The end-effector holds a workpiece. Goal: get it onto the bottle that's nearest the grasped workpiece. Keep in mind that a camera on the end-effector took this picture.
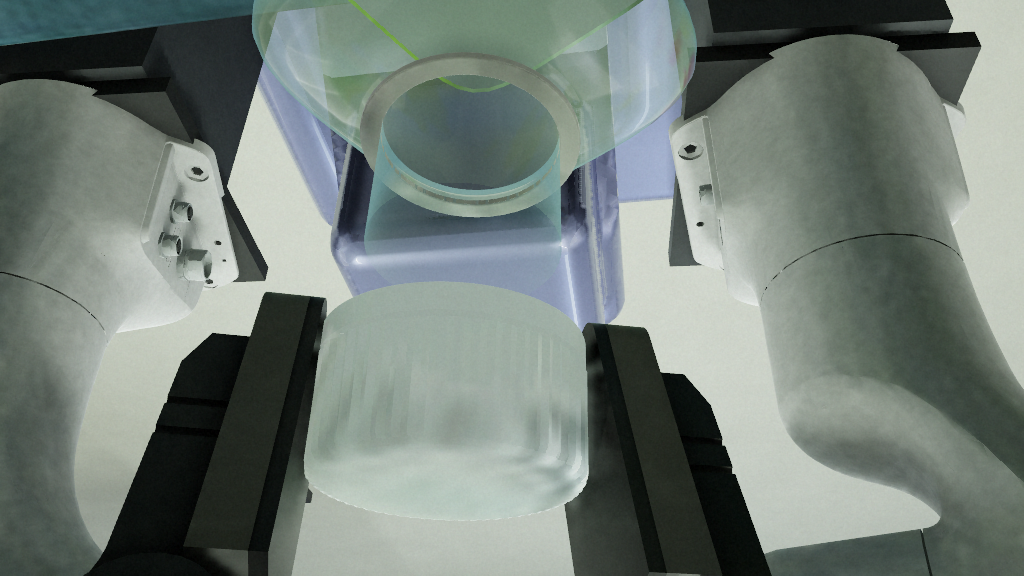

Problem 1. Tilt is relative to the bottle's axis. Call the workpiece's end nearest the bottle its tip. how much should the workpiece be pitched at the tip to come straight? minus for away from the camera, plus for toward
-7°
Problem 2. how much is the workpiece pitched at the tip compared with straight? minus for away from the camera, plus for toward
+7°
